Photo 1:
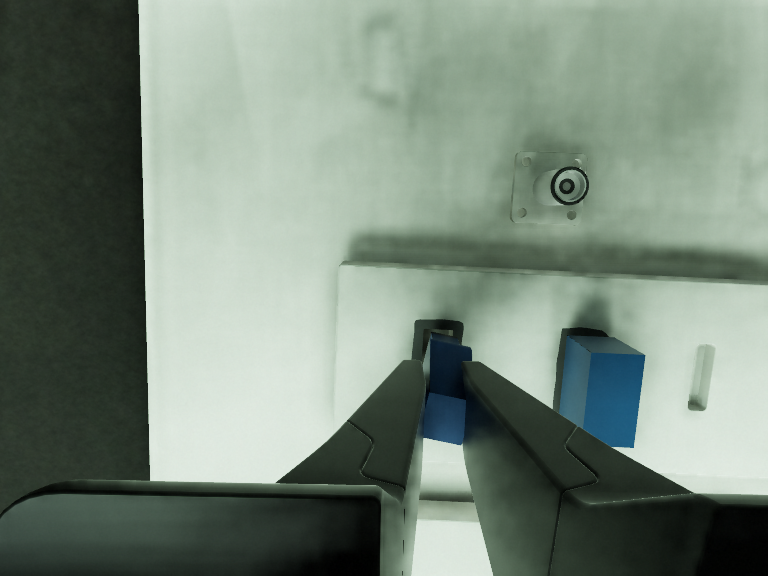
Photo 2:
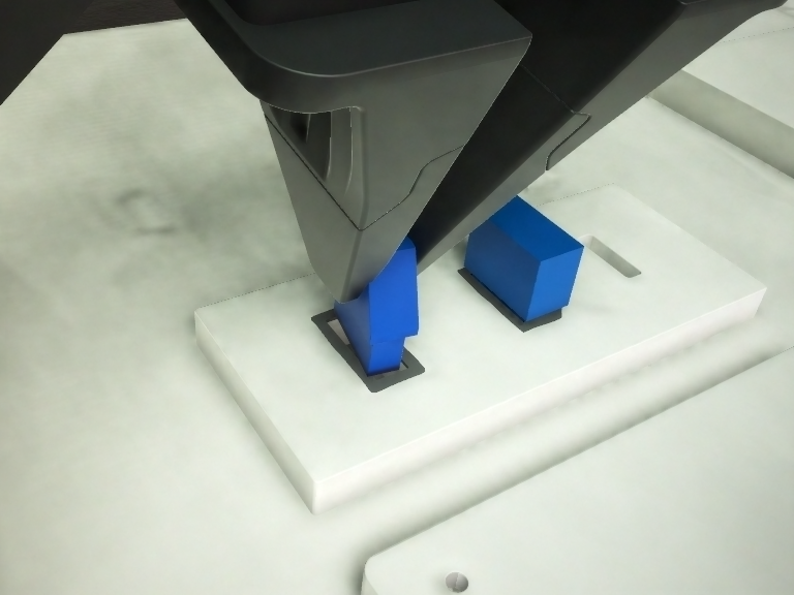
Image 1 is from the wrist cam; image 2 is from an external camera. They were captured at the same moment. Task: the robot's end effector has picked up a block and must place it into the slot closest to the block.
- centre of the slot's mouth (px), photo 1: x=436, y=367
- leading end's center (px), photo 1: x=435, y=368
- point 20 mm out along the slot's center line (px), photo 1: x=445, y=396
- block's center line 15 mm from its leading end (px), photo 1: x=440, y=395
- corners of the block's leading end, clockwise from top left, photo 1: x=431, y=331, x=457, y=337, x=439, y=404, x=414, y=399
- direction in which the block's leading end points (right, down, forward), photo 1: [0.02, -0.23, 0.97]
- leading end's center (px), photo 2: x=365, y=339
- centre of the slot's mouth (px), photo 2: x=366, y=343
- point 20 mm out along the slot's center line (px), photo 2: x=374, y=259
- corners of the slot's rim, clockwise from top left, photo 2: x=324, y=320, x=357, y=309, x=410, y=367, x=376, y=380
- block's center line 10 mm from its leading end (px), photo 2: x=371, y=301
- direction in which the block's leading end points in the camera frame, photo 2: [-0.13, 0.73, 0.67]
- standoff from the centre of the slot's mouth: 1 mm
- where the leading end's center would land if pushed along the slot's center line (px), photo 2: x=365, y=344
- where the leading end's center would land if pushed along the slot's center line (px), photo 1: x=434, y=367

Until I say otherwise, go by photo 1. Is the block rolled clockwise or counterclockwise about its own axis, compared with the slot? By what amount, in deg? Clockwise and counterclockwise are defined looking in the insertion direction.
clockwise, 9°

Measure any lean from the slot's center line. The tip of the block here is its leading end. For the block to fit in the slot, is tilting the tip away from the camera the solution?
Yes

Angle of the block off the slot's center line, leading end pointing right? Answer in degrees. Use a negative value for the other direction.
2

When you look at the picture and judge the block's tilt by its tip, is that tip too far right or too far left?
The tip is too far right.

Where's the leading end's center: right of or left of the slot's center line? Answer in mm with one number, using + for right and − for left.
0

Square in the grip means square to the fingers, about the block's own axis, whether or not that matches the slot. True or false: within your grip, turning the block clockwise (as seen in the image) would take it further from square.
True

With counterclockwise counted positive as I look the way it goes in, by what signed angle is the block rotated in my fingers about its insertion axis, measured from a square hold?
-12°
